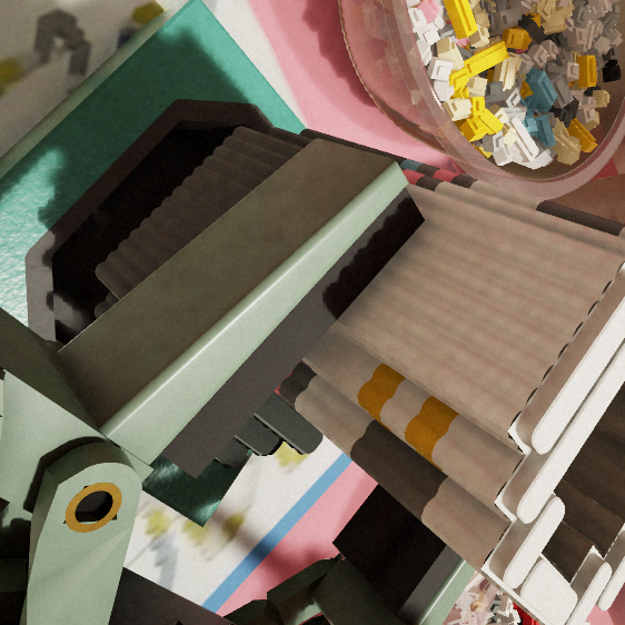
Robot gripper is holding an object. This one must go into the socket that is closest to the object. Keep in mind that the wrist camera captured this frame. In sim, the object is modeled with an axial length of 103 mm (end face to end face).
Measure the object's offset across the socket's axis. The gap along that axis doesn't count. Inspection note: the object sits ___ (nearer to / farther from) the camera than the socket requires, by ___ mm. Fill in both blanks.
Farther from, 3.6 mm
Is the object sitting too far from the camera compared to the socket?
Yes
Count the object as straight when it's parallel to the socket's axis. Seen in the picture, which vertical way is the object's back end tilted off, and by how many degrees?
Down, 12°
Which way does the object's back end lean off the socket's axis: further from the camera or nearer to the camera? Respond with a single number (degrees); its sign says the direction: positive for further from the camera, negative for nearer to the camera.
+3
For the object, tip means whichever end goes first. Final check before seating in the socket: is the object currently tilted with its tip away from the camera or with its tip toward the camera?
It is tilted with its tip 3° toward the camera.
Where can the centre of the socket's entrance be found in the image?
[204, 262]
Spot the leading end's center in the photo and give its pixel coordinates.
[246, 272]
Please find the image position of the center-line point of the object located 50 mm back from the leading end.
[362, 352]
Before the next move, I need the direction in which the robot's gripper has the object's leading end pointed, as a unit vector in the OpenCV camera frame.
[-0.60, -0.24, 0.76]
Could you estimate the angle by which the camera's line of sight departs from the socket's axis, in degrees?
26°
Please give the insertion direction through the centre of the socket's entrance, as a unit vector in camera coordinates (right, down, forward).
[-0.61, -0.03, 0.79]
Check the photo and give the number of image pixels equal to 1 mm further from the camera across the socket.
3.2
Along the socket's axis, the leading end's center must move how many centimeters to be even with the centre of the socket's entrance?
1.89 cm
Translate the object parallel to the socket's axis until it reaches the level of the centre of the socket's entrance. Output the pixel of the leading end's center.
[215, 264]
